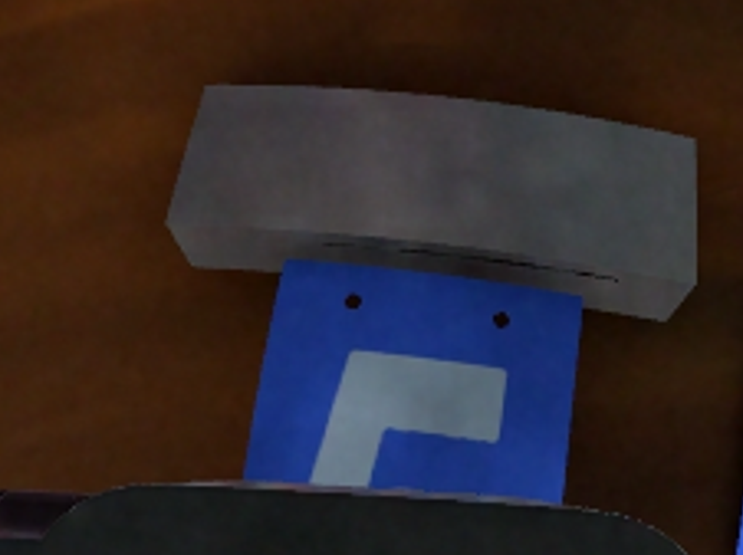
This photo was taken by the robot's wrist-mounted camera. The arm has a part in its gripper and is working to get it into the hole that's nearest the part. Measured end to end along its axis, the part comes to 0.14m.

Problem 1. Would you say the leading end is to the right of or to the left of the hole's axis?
Left
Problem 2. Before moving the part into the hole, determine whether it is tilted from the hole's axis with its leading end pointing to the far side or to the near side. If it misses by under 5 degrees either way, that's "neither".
neither
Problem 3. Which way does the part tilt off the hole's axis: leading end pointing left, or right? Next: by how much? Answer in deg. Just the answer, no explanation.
Left, 1 degree
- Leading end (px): (432, 270)
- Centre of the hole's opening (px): (466, 256)
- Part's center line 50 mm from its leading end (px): (410, 455)
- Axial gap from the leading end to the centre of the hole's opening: 4.0 mm
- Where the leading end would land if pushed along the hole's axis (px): (434, 257)
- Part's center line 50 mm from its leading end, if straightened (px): (408, 456)
